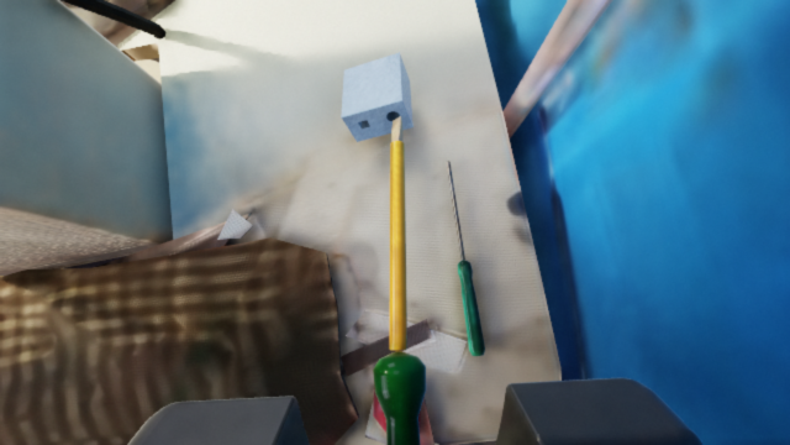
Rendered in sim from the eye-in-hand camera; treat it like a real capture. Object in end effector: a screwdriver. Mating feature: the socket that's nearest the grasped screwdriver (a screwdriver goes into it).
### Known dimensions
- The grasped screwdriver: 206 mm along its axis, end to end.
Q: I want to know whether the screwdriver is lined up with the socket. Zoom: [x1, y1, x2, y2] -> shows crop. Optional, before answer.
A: [350, 50, 480, 180]
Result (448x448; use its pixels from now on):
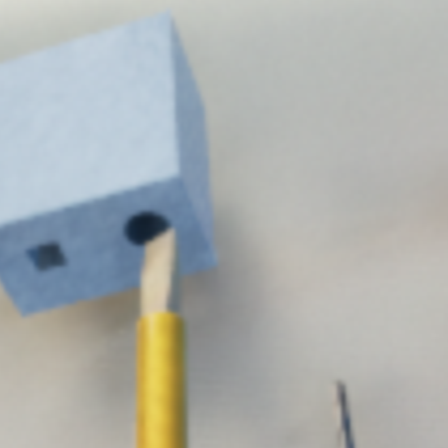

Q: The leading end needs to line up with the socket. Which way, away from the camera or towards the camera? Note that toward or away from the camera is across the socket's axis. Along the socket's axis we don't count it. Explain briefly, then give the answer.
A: Leading end at (160, 237), socket at (148, 229)
Gap along the axis ≈ 4.9 mm
Pushed straight in, it lands at (159, 214)
Its miss has a component of 15.1 px towards the camera
Scale that way ≈ 4.78 px/mm
Offset = 15.1 / 4.78 = 3.2 mm
Answer: away

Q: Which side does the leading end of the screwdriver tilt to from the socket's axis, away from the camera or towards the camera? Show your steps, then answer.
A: If it were straight, the screwdriver would be seen about 45° from end-on
It's seen about 54° from end-on
Its back end leans 54 - 45 = 9° away from the camera, so its leading end points towards the camera
Answer: towards

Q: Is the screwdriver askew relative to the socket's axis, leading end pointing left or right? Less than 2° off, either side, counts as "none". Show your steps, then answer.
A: Leading end at (160, 237)
30 mm back along its center line: (168, 410)
If it were straight, that would be at (166, 392)
The difference has a component of 0.7 px right
At about 7.01 px/mm, that's 0.7 / 7.01 = 0.1 mm
Its back end leans asin(0.1 / 30) = 0° that way
Answer: none

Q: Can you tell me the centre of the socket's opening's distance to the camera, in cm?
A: 19.8 cm
